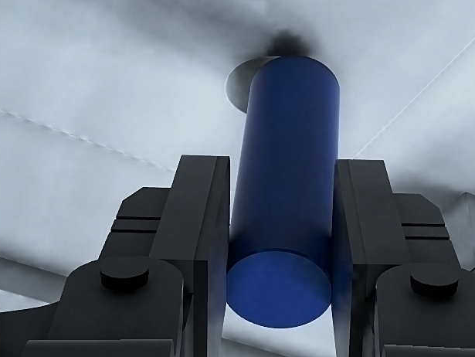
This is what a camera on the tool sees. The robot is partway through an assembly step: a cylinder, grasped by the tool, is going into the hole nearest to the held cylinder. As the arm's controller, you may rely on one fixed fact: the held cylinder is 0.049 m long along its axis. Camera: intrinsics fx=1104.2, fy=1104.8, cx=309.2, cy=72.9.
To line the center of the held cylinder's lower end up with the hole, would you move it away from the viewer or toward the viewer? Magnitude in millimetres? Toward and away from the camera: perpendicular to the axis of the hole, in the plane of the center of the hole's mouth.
4.7 mm away
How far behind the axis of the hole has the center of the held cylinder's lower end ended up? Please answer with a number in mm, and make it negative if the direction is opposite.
-4.7
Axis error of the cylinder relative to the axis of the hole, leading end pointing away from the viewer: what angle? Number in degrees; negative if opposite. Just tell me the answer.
11.8
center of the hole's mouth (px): x=271, y=88
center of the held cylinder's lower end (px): x=295, y=90
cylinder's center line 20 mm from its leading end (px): x=289, y=161
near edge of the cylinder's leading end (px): x=295, y=53
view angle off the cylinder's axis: 35.5 degrees
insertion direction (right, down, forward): [-0.03, -0.72, 0.69]
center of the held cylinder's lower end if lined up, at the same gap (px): x=272, y=108
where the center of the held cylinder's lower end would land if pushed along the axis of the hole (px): x=294, y=70
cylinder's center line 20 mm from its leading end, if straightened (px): x=298, y=179
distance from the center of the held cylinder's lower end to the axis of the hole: 6.3 mm
